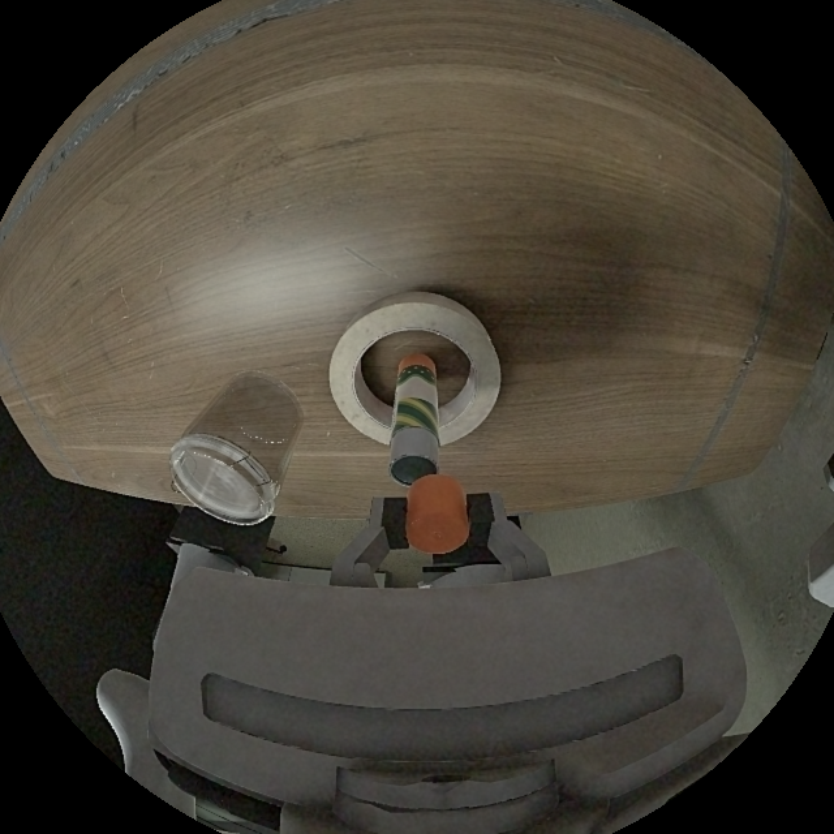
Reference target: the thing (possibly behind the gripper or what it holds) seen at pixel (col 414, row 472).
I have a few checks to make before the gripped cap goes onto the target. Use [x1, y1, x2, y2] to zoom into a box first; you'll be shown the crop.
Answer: [330, 420, 510, 600]
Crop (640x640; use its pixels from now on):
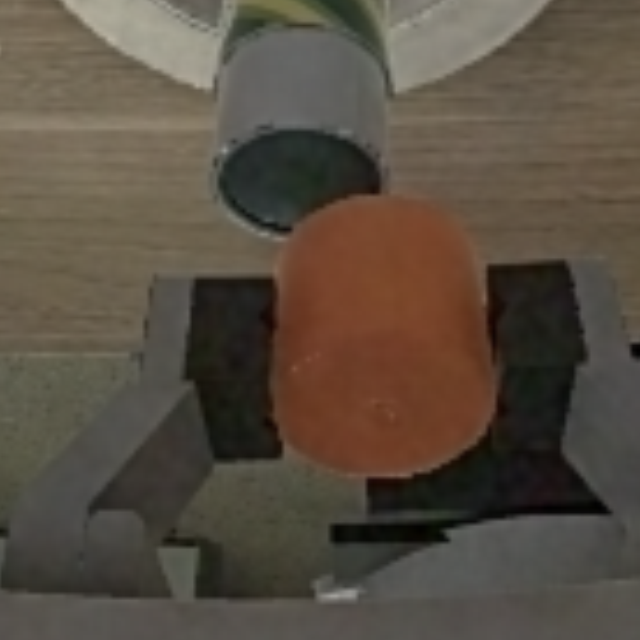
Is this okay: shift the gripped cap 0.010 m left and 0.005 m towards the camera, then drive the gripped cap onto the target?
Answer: Not yet. Tilt the gripped cap's tail end 11 degrees away from the camera, pivoting on its leading end. Then make that move, and guide it straight on.
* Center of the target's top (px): [300, 186]
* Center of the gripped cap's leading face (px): [377, 274]
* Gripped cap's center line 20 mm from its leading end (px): [381, 385]
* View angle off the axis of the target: 48 degrees
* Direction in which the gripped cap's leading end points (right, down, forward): [0.02, -0.45, 0.89]
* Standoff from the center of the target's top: 0.011 m
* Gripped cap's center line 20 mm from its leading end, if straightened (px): [380, 405]
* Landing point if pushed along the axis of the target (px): [375, 209]
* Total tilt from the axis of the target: 11 degrees
